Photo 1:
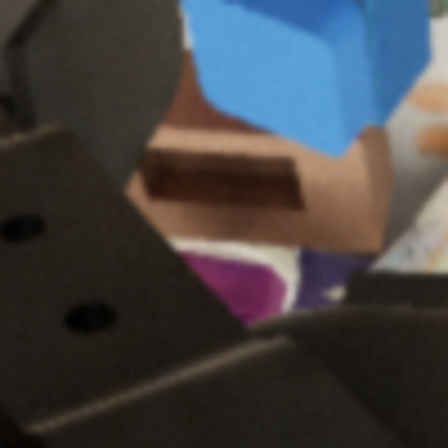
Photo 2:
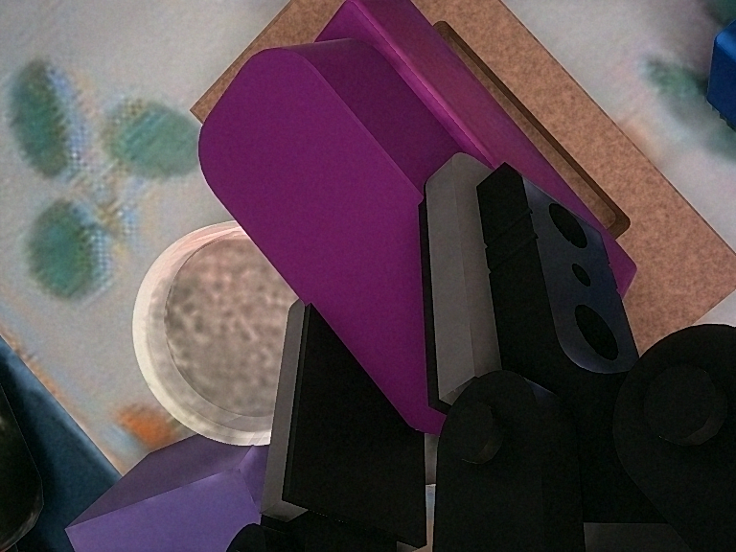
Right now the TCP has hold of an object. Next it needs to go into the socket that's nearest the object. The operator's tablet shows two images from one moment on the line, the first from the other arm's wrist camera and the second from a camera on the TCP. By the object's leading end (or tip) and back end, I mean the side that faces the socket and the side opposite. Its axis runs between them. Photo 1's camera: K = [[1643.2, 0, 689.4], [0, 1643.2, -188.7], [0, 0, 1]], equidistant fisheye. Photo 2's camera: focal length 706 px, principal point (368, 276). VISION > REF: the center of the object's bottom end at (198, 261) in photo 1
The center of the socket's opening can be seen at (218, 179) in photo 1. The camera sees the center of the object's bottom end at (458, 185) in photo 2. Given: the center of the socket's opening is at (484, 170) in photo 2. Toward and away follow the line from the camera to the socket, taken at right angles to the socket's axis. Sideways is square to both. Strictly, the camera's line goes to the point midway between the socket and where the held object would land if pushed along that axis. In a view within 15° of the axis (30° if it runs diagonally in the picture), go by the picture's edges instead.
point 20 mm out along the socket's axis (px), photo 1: (208, 221)
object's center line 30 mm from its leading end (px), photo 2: (383, 233)
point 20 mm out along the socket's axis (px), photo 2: (486, 171)
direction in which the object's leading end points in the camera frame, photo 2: [0.48, -0.34, 0.81]
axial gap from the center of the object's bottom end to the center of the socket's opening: 34.5 mm
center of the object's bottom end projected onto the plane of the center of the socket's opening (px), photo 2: (461, 181)
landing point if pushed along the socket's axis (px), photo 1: (216, 188)
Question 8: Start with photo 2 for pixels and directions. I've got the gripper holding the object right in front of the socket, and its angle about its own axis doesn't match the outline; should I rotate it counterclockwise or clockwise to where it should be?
Rotate it 2° counterclockwise.
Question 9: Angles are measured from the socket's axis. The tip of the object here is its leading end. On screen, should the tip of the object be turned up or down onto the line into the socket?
down
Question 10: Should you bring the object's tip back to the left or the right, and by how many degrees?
The left, 20°
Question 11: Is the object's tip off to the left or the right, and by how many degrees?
The right, 20°
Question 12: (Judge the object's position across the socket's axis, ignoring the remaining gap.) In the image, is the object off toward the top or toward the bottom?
Bottom
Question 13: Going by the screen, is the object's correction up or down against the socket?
The correction is up on the screen.
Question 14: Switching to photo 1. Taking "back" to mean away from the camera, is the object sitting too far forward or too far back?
too far back
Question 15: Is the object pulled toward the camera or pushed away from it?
pushed
